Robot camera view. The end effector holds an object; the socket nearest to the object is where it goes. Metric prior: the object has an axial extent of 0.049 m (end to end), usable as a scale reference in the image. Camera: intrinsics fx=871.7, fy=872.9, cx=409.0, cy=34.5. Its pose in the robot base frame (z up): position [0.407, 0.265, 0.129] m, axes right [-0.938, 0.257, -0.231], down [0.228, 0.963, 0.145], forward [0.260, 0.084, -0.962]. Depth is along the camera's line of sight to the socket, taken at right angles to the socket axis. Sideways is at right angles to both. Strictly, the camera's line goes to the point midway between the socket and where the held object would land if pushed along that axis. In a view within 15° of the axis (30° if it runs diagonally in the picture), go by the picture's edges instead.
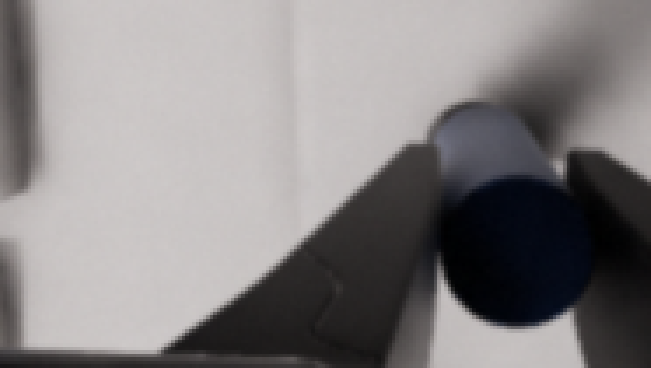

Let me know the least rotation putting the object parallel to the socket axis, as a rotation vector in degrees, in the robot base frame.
[-1, 14, 0]
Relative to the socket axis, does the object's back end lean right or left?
right
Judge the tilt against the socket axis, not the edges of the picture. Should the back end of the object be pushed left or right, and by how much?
Left, 9.4°
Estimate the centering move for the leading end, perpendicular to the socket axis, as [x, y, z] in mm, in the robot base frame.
[1.6, 0.2, 0.0]
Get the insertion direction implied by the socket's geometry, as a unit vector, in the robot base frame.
[0.00, 0.00, -1.00]
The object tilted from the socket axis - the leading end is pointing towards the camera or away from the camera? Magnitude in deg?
away, 10.1°
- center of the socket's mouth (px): (476,152)
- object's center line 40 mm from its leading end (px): (511,227)
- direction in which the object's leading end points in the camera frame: [0.01, -0.07, 1.00]
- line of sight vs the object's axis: 12.6°
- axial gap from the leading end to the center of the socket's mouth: 2.6 mm
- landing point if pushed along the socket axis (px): (486,149)
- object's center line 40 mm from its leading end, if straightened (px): (431,251)
